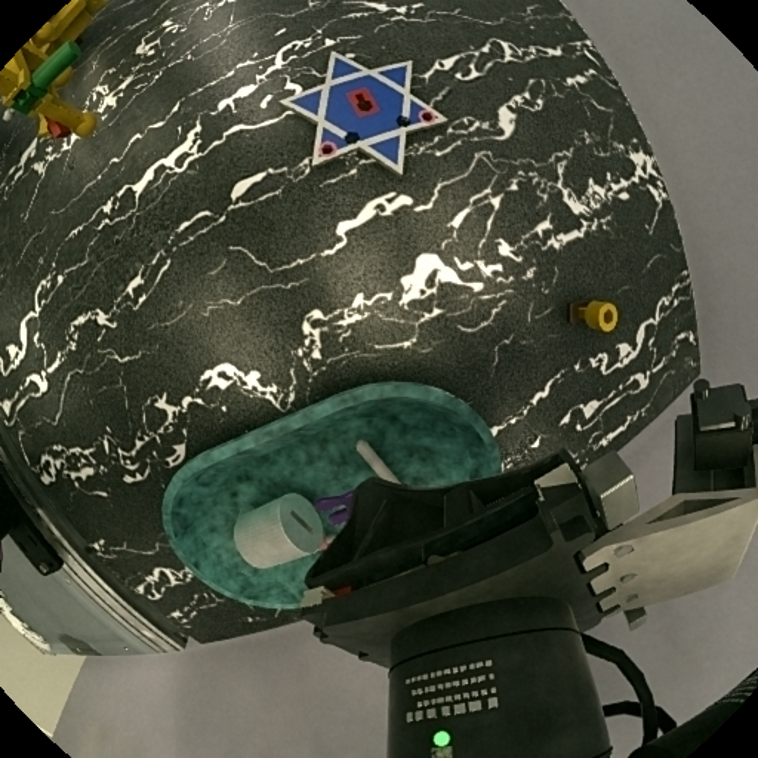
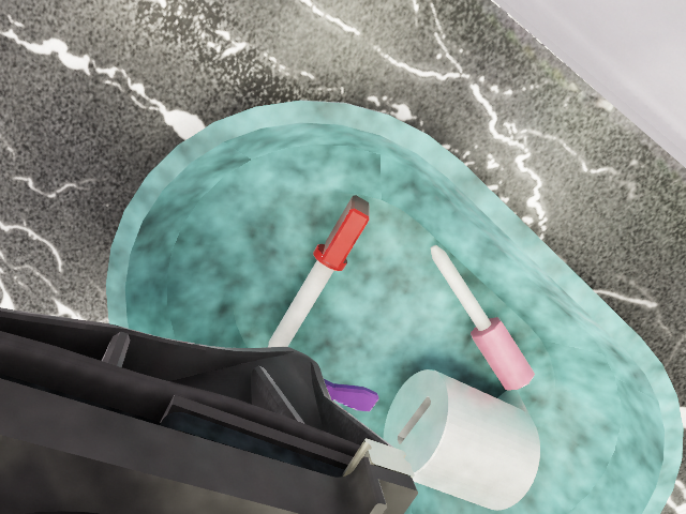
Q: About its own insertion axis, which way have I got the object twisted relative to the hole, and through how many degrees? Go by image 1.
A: Counterclockwise, through 3 degrees.

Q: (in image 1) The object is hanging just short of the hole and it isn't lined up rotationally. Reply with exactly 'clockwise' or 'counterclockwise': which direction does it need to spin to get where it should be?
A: clockwise

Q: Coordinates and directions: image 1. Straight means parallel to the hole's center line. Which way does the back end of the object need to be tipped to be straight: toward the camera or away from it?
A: The back end needs to be tipped toward the camera.

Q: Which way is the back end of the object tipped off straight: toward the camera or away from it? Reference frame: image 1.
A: The back end is tipped away from the camera.

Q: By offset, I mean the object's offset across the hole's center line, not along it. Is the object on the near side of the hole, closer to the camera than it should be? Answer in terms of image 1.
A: Yes
